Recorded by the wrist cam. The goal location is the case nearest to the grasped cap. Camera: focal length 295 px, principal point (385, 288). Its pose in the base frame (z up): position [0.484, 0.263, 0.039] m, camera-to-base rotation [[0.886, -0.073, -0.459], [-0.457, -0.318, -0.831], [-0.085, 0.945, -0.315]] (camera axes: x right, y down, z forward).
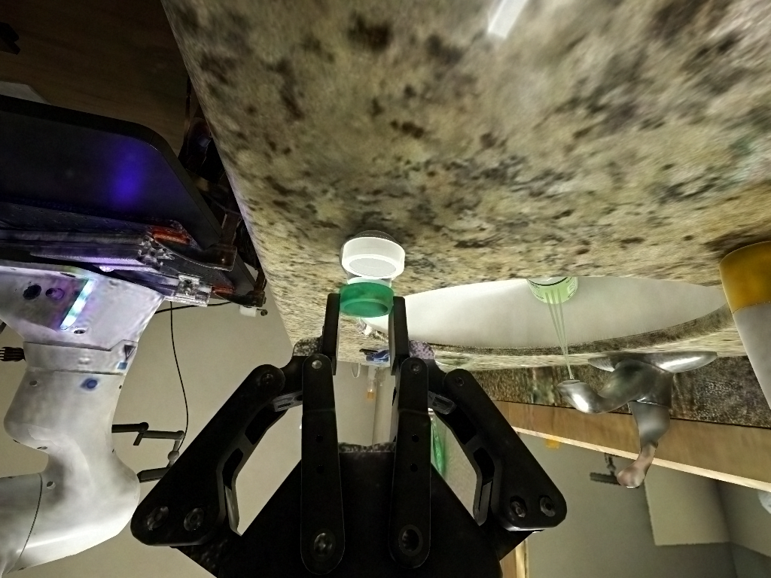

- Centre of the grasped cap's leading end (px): (366, 293)
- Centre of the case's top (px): (368, 284)
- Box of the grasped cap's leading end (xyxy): [338, 281, 394, 303]
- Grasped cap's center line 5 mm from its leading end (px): (366, 302)
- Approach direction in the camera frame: [0.08, -0.95, 0.31]
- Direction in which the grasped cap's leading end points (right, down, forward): [0.00, -0.91, 0.40]
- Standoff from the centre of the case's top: 10 mm
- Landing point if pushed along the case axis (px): (368, 277)
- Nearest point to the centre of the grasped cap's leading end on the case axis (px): (367, 300)
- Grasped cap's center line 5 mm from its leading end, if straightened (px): (365, 302)
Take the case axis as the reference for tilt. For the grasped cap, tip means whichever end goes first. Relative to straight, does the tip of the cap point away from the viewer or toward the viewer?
away
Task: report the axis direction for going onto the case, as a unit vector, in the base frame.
[0.00, 0.00, -1.00]
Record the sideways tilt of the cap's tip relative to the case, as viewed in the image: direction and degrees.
Left, 4°
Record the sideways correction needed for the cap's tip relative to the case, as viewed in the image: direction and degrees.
Right, 4°
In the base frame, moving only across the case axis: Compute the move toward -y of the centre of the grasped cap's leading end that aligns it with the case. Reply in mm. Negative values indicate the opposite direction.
11
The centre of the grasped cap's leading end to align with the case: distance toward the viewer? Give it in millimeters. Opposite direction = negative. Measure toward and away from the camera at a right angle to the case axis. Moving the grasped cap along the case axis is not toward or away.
-12
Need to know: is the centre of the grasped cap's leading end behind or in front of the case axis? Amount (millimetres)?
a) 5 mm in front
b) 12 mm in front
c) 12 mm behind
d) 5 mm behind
b
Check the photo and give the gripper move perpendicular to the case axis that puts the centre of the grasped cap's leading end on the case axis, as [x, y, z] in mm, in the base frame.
[-6.0, -10.8, 0.0]
